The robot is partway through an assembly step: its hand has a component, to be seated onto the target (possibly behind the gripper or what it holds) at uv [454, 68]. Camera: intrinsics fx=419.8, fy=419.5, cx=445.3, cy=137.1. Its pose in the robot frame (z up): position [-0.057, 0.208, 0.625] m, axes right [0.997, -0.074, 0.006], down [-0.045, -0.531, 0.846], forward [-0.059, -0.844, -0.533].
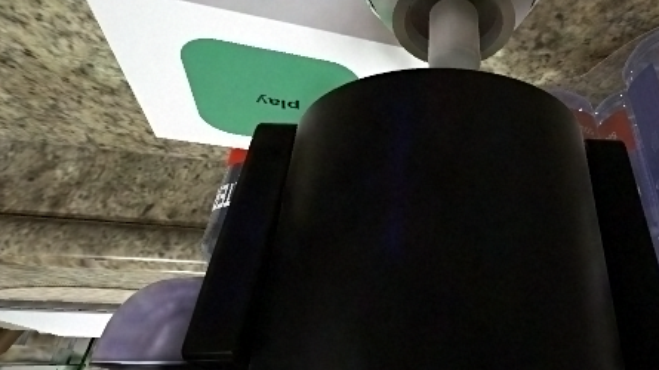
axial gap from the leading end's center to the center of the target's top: 24.4 mm
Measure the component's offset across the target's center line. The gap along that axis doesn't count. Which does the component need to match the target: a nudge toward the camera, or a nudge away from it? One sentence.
It needs a nudge away from the camera.
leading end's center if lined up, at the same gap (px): [456, 163]
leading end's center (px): [439, 153]
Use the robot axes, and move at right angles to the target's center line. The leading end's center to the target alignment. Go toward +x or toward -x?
+x
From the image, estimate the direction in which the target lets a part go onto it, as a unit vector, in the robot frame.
[0.00, 0.00, -1.00]
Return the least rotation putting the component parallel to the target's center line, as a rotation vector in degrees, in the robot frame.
[-3, 1, 0]
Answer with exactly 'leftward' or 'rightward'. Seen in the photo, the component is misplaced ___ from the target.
leftward
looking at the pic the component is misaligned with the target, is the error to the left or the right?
to the left
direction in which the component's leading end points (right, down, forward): [0.00, -0.87, 0.49]
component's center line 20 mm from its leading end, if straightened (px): [439, 260]
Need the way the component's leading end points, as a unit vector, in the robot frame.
[0.01, 0.05, -1.00]
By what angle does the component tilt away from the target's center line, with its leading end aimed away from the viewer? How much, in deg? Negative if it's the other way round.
-2.9
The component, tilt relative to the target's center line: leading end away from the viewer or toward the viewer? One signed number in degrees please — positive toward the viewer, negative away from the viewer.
2.9
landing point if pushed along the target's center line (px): [439, 57]
